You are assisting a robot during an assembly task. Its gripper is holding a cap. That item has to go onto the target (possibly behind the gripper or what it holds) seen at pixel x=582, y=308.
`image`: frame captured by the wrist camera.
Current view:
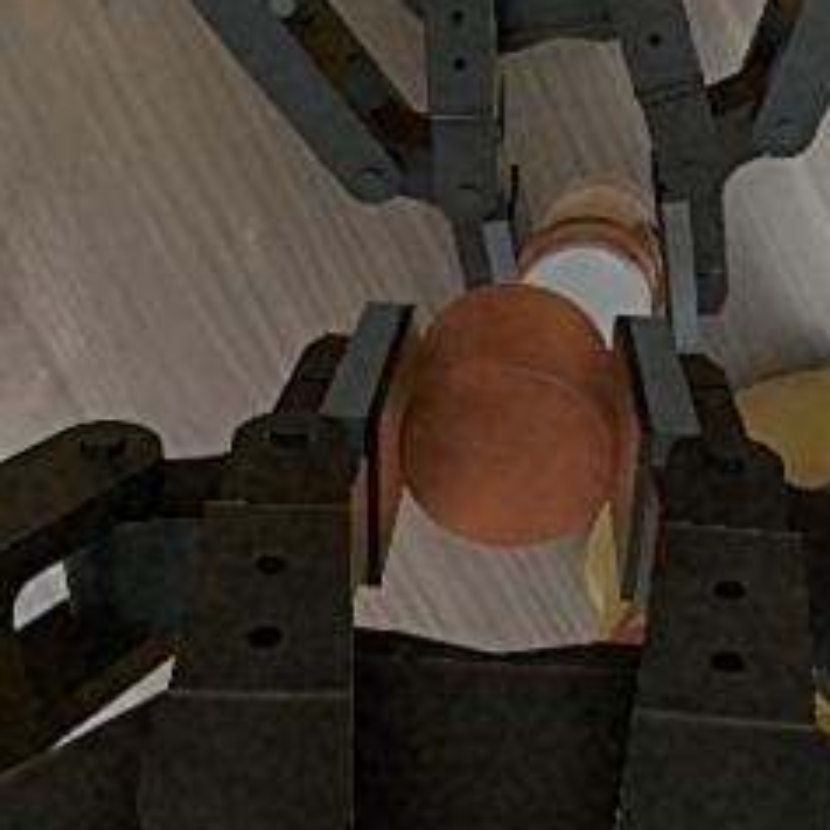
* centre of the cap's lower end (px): [513, 373]
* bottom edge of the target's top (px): [582, 372]
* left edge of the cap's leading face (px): [415, 374]
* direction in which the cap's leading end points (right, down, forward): [0.03, -0.26, 0.97]

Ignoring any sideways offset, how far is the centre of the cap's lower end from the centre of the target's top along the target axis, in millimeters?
Can't tell exactly when looking along the axis: about 20 to 41 mm. A side view would settle it.
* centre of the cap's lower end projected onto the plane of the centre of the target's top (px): [539, 315]

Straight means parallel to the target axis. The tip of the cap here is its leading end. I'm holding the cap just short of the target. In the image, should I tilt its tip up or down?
Down

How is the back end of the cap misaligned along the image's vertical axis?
Tilted down

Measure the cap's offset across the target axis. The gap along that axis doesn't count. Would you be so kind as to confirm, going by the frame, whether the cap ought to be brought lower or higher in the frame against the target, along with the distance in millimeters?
Higher, 2 mm

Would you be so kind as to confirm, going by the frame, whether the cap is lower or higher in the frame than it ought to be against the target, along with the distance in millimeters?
Lower, 2 mm

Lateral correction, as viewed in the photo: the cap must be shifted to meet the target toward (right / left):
Right

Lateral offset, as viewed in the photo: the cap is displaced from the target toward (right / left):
Left

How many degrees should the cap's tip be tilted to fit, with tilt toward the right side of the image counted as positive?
6°

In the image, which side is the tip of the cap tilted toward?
Left
